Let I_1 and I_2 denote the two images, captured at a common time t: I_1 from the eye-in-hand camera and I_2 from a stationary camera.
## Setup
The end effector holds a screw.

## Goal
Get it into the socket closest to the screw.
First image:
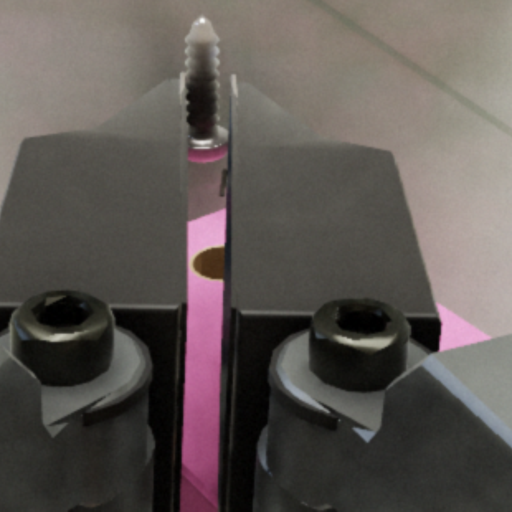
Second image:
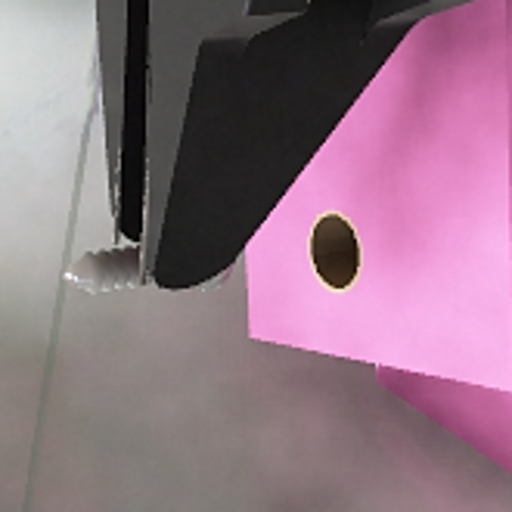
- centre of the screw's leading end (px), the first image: [202, 154]
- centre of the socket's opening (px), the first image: [223, 262]
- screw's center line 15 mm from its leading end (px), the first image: [202, 19]
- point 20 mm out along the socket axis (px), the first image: [221, 99]
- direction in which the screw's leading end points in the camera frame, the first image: [-0.03, 0.93, 0.38]
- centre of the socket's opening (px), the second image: [334, 251]
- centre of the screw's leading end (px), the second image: [220, 252]
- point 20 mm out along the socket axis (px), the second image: [153, 280]
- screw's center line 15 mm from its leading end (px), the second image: [68, 276]
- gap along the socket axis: 15.7 mm
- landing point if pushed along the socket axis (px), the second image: [362, 230]
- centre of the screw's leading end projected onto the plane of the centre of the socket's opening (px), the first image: [205, 283]
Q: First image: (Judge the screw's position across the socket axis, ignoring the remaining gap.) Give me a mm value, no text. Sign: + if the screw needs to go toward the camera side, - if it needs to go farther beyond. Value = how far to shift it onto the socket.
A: -4.1
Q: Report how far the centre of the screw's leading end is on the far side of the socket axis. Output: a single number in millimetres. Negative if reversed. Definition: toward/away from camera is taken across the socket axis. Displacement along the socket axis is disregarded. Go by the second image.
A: -4.3
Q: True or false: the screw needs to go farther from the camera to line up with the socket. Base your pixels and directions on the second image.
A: True
